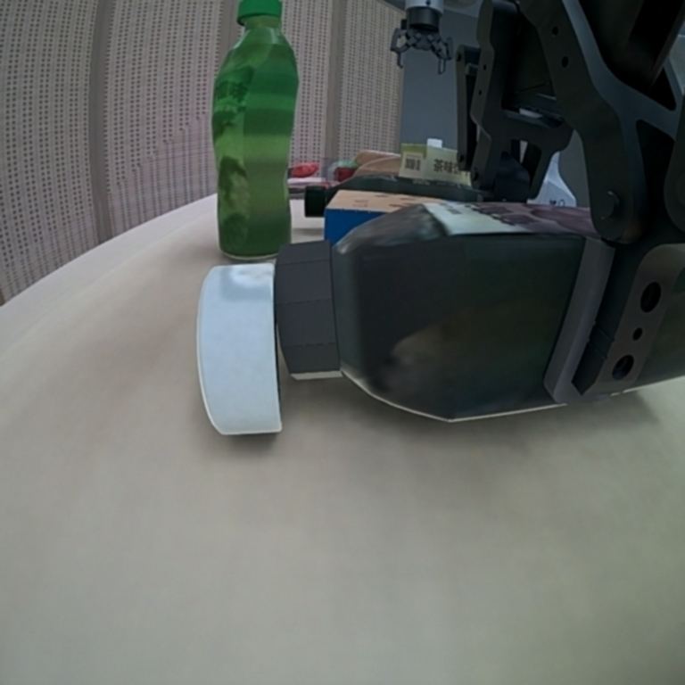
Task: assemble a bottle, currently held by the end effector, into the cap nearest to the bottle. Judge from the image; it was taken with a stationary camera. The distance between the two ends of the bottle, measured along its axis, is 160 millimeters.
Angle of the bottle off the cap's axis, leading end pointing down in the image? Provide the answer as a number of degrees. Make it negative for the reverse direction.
3
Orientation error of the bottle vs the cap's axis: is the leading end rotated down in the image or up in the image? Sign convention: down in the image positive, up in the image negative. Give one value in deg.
3
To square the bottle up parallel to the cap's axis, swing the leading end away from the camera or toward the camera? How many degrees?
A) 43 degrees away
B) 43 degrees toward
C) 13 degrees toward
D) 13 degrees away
C
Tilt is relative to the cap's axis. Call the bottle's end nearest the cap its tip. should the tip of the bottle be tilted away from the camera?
no
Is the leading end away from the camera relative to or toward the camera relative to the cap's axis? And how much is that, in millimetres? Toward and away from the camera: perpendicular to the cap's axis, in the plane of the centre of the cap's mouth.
Can't tell exactly from this view: somewhere between 1.0 mm toward and 17.0 mm away. A closer look or another angle would help.
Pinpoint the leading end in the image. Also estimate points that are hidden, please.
(291, 311)
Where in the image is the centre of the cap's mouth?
(275, 347)
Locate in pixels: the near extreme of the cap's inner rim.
(273, 352)
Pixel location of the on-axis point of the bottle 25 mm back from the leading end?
(383, 302)
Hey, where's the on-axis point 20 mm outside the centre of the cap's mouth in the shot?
(352, 343)
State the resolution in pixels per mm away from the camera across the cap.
0.2
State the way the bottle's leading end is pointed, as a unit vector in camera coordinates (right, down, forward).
[-0.99, 0.08, 0.05]
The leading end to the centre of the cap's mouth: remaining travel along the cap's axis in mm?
4.5 mm
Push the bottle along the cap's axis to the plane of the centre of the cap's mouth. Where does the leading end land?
(274, 312)
